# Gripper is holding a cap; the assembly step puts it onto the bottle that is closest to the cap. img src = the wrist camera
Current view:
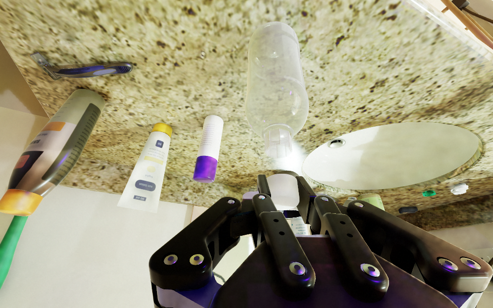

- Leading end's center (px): (280, 182)
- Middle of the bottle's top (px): (278, 151)
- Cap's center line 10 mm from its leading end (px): (281, 193)
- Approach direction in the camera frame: [0.03, -0.85, 0.52]
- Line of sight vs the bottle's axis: 58°
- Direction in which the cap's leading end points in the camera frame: [0.03, -0.78, 0.62]
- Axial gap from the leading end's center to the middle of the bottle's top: 0.0212 m
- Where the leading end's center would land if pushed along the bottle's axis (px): (278, 160)
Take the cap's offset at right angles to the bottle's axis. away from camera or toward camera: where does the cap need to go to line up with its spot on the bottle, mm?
toward camera, 14.7 mm
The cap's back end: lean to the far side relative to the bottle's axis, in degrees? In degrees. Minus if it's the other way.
-7
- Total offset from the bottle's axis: 0.0147 m
